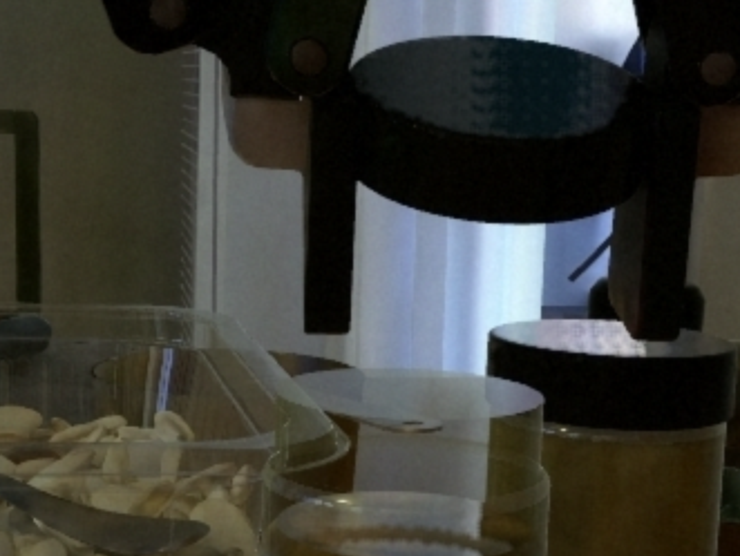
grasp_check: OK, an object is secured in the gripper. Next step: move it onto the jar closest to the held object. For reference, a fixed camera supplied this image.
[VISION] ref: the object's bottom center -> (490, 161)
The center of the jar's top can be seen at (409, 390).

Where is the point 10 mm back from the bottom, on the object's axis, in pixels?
(497, 98)

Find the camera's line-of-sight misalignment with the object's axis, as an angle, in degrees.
67°

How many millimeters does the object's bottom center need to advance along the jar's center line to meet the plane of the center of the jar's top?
33.5 mm

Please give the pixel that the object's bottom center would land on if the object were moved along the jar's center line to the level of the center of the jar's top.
(479, 382)

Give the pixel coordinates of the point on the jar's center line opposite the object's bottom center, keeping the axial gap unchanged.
(419, 161)

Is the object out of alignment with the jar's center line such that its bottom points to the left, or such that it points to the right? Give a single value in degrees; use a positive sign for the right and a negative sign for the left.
-2

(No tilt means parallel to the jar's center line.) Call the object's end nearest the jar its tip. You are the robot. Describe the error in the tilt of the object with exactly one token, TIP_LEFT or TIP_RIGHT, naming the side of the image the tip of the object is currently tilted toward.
TIP_LEFT

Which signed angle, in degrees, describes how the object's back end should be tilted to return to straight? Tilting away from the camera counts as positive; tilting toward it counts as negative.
+20°

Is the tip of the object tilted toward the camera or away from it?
away

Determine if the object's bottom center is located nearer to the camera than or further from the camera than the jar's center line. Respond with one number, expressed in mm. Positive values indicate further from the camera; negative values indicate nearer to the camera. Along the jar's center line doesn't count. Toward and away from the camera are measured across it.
9.9

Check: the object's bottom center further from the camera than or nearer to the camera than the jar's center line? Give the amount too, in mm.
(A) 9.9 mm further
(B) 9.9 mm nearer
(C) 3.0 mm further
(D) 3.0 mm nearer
A
